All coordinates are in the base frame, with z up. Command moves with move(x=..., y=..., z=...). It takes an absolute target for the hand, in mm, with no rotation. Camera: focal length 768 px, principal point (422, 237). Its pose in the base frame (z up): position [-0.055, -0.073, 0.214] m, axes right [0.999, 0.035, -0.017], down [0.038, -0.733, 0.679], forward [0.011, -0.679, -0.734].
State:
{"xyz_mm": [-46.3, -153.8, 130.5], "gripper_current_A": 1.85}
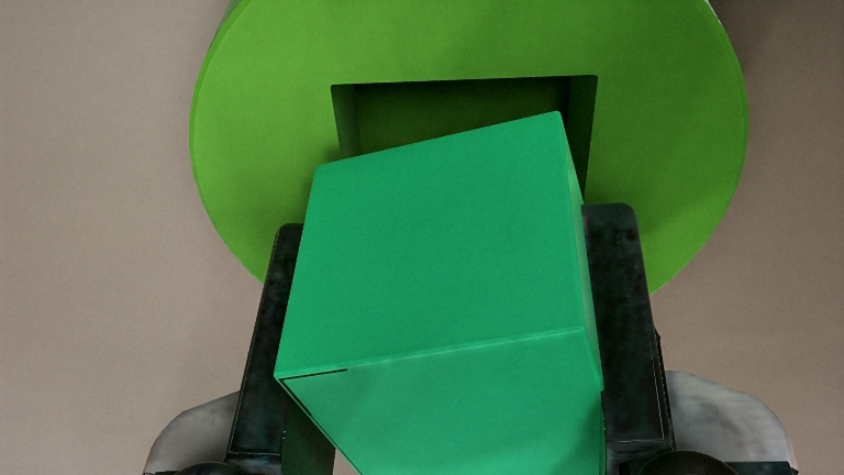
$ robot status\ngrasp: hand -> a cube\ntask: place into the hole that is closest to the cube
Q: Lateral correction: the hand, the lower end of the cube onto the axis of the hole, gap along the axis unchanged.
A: move(x=-47.0, y=-148.9, z=130.5)

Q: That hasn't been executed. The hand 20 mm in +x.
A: move(x=-26.3, y=-153.8, z=130.5)
